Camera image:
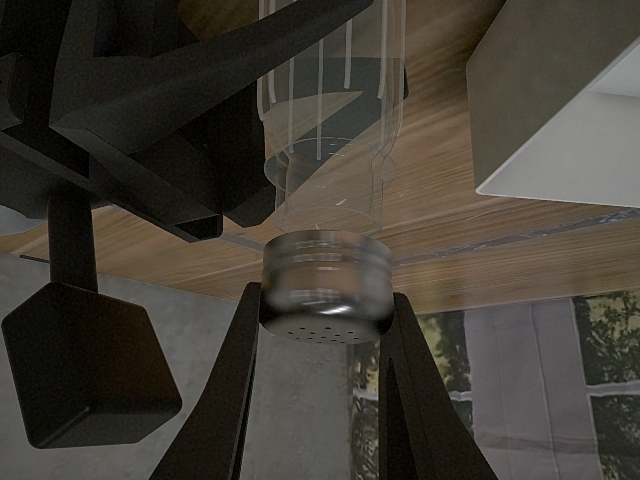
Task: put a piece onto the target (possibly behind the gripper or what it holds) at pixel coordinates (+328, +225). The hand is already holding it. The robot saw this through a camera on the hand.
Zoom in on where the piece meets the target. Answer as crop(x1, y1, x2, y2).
crop(240, 120, 470, 350)
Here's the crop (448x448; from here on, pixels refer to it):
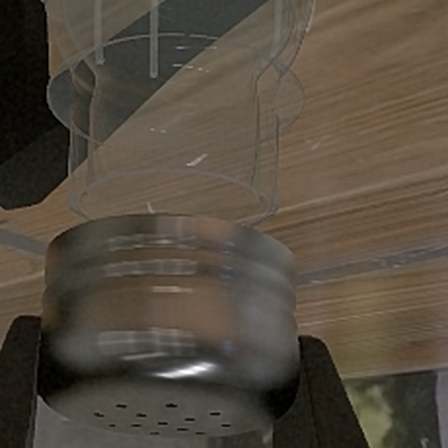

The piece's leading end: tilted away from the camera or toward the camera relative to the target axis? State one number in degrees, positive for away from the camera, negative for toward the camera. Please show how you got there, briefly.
Leading end at (171, 264)
20 mm back along its center line: (163, 413)
If it were straight, that would be at (167, 415)
The difference has a component of 1.9 px toward the camera
At about 1.15 px/mm, that's 1.9 / 1.15 = 1.7 mm
Its tail end leans asin(1.7 / 20) = 5° that way, so its leading end points away from the camera
So: 5

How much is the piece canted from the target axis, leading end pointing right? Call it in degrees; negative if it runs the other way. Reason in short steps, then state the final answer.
Leading end at (171, 264)
20 mm back along its center line: (163, 413)
If it were straight, that would be at (167, 415)
The difference has a component of 3.8 px left
At about 7.94 px/mm, that's 3.8 / 7.94 = 0.5 mm
Its tail end leans asin(0.5 / 20) = 1° that way, so its leading end points right
So: 1

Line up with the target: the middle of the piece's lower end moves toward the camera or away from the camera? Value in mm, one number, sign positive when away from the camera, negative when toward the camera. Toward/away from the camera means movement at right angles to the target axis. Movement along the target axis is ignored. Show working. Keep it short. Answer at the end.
Leading end at (171, 264), target at (172, 205)
Gap along the axis ≈ 10.4 mm
Pushed straight on, it lands at (173, 191)
Its miss has a component of 13.8 px toward the camera
Scale that way ≈ 2.52 px/mm
Offset = 13.8 / 2.52 = 5.5 mm
So: 5.5

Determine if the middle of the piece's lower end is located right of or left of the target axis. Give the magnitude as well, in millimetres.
0.0 mm

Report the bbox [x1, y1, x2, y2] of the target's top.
[68, 164, 278, 238]

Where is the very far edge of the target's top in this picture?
(171, 238)

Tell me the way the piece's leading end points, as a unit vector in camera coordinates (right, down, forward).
[0.06, -0.92, 0.39]

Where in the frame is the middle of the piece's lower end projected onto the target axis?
(170, 276)

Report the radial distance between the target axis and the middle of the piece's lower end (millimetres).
5.5
